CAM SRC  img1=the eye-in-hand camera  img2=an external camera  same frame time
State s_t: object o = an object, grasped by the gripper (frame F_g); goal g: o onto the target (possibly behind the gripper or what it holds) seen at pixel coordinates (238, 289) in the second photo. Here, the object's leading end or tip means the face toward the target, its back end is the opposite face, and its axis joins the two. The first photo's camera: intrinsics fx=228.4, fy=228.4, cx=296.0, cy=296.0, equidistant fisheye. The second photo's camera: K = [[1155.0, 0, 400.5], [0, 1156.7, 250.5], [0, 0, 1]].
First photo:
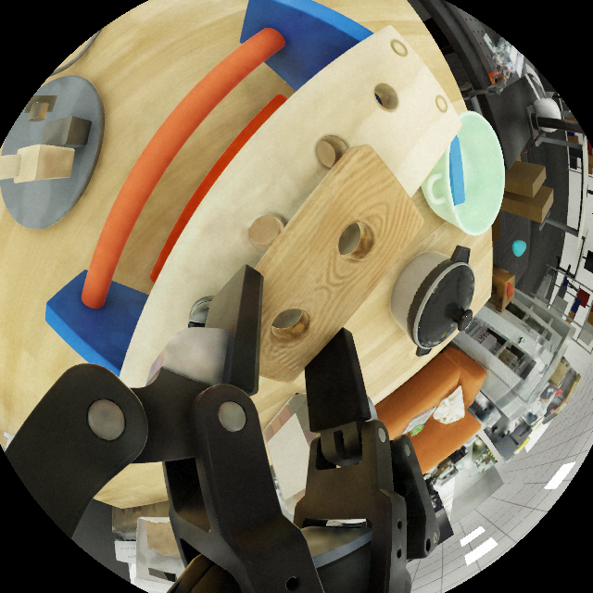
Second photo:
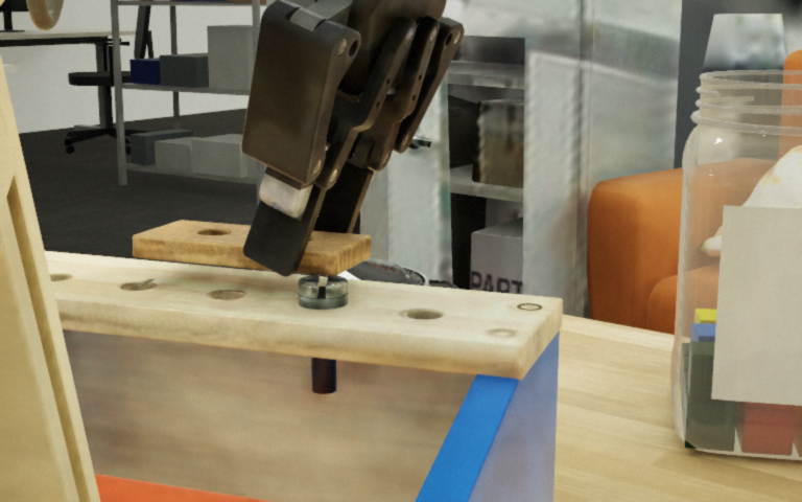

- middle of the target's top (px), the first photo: [283, 247]
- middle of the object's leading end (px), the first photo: [314, 273]
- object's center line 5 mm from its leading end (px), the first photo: [320, 279]
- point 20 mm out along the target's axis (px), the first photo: [299, 263]
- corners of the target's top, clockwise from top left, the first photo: [390, 23], [464, 125], [214, 435], [111, 402]
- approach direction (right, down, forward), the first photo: [-0.30, -0.45, 0.84]
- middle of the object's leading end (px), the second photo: [252, 257]
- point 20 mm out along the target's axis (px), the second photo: [237, 240]
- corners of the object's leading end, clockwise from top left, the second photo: [130, 257], [180, 240], [372, 257], [336, 277]
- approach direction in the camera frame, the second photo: [0.00, 0.98, 0.22]
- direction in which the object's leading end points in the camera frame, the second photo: [-0.02, 0.98, 0.20]
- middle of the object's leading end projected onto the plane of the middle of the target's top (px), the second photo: [253, 282]
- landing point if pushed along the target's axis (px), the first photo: [305, 264]
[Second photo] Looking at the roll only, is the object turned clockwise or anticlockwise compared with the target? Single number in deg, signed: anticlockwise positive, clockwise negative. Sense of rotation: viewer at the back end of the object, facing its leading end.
0.6
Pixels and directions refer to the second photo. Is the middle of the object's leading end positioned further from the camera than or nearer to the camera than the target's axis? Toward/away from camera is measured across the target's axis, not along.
further
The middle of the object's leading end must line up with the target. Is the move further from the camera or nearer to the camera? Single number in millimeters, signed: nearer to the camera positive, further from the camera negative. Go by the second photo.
10.4
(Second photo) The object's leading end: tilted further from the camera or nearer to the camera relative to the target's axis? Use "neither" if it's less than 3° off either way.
neither
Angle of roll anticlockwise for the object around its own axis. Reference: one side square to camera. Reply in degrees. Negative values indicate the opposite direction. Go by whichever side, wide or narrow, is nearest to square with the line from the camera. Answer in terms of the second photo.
-26.0
